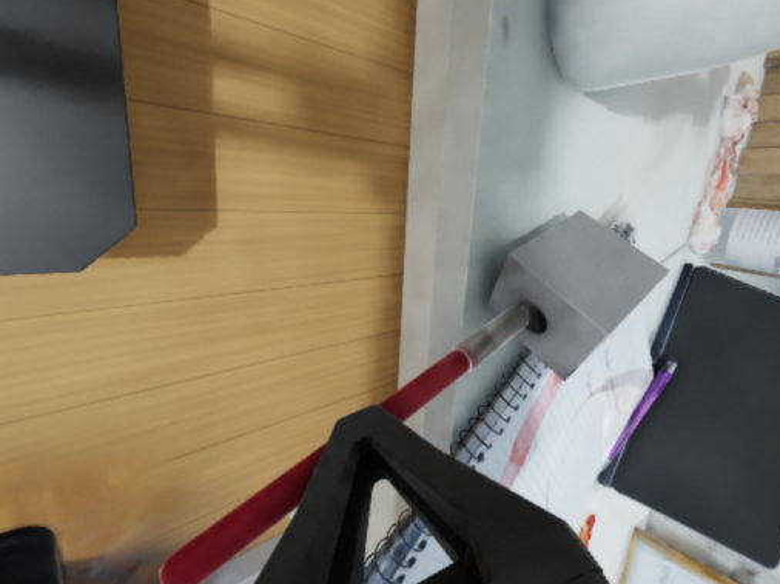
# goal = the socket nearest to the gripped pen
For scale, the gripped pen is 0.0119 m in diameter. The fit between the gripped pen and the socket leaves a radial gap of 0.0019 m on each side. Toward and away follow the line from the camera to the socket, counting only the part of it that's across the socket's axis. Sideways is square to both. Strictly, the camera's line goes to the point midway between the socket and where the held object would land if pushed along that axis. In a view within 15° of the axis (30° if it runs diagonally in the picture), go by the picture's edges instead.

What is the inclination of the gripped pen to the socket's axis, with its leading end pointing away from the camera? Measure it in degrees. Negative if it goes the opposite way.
0
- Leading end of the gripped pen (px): (524, 311)
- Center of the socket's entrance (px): (532, 319)
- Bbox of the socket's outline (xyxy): [518, 303, 547, 334]
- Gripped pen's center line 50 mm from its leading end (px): (445, 371)
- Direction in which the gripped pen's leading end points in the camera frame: [0.74, -0.42, 0.53]
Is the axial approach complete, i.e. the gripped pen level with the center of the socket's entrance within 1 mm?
Yes
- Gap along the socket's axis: 1 mm
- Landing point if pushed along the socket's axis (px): (525, 311)
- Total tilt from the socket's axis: 0 deg
